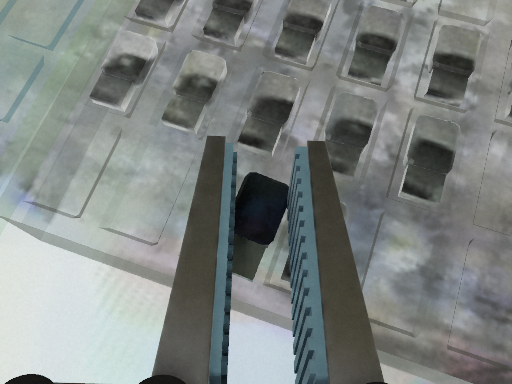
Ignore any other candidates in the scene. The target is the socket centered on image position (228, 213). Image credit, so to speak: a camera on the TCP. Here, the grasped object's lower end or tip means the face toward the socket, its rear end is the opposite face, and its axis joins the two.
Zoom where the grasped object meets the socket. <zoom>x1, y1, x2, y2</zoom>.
<zoom>110, 74, 420, 384</zoom>
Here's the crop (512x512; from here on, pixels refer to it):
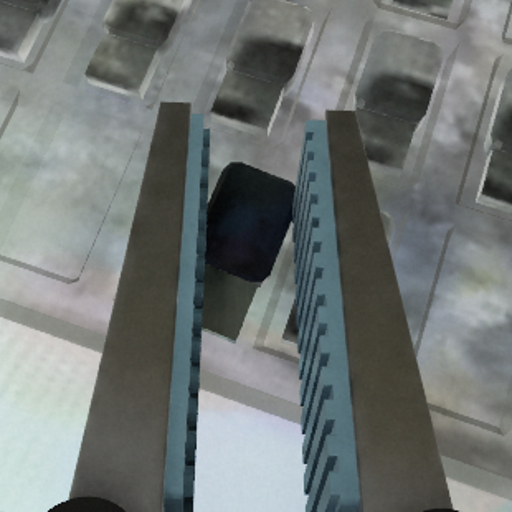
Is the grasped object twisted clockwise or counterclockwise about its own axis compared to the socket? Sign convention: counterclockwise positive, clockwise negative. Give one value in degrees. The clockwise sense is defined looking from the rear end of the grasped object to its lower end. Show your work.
Across its lower end, its midline runs from (196, 239) to (272, 270)
Matched to the socket, that would run from (195, 241) to (272, 268)
So it's rolled about 2° clockwise
So: -2
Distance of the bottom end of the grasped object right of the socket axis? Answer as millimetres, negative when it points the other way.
6.0
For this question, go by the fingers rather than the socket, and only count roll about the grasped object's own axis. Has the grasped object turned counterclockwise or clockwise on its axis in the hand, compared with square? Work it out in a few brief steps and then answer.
Across its lower end, its midline runs from (196, 239) to (272, 270)
Square in the fingers, that would run from (193, 253) to (274, 256)
So it's rolled about 20° clockwise
So: Clockwise
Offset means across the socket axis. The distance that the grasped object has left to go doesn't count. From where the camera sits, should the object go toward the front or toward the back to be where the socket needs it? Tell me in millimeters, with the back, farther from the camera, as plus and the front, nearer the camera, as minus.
+8.5 mm
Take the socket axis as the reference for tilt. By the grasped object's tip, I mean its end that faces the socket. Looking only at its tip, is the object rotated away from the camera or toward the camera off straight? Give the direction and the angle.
Away from the camera, 5°
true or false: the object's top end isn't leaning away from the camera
true
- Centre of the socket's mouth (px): (195, 231)
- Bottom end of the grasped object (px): (234, 255)
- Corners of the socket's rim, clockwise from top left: (179, 137), (273, 166), (212, 333), (112, 299)
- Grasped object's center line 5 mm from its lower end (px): (234, 248)
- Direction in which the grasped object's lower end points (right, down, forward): [-0.03, 0.29, 0.96]
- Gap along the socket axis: 7.7 mm
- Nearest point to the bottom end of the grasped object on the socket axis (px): (191, 217)
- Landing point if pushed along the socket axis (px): (235, 266)
